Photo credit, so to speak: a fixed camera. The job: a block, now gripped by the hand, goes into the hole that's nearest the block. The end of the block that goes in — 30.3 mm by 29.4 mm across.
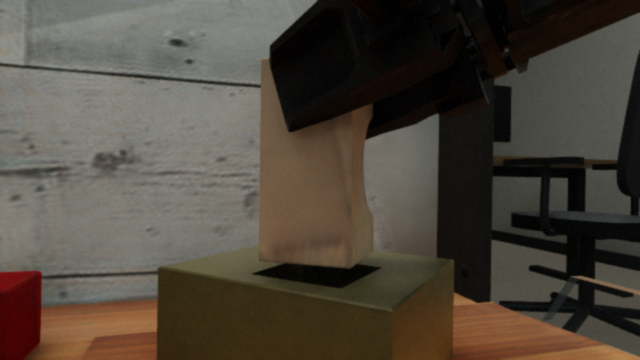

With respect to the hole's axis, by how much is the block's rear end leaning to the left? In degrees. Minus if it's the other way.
0.4

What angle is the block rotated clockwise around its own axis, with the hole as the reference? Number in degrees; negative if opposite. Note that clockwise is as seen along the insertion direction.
-9.1

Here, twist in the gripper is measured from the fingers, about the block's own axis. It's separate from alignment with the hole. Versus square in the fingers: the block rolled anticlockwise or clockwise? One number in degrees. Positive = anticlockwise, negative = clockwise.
8.8

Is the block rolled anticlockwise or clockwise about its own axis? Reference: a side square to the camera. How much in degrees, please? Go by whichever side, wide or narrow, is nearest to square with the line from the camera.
20.4 deg clockwise
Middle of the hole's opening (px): [319, 270]
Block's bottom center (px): [320, 256]
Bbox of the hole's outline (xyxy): [250, 257, 382, 289]
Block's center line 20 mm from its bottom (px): [320, 195]
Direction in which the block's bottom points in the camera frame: [-0.01, 1.00, 0.00]
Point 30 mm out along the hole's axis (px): [320, 179]
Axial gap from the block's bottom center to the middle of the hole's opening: 5 mm
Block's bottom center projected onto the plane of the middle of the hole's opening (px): [319, 270]
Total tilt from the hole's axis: 0.4 deg
